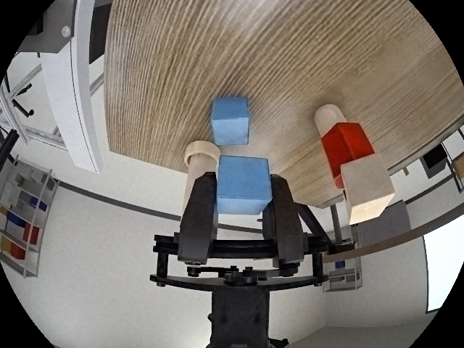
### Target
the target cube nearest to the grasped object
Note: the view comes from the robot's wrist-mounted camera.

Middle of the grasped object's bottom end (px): (240, 169)
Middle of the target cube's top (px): (231, 133)
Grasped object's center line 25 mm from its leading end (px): (241, 205)
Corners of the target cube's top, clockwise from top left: (209, 118), (250, 117), (249, 145), (215, 146)
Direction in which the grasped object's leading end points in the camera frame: [0.02, -0.86, 0.51]
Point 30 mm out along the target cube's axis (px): (229, 164)
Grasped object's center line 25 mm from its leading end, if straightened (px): (241, 204)
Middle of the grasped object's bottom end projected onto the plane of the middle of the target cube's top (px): (240, 132)
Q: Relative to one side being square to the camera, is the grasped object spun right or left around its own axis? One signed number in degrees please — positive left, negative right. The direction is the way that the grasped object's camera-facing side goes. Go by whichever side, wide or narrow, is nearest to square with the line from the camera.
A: -8
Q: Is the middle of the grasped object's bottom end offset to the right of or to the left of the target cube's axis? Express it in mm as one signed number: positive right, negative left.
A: +7
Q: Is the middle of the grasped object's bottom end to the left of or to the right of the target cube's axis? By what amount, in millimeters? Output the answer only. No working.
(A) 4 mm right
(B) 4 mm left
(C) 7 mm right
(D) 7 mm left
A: C
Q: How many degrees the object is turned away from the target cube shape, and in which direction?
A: 8° clockwise
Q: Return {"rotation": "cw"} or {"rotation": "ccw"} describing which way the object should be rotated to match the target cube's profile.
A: {"rotation": "ccw"}
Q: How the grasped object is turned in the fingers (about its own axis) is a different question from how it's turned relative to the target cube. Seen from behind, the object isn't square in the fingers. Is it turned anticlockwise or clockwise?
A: clockwise
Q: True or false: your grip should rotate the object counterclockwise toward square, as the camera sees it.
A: True
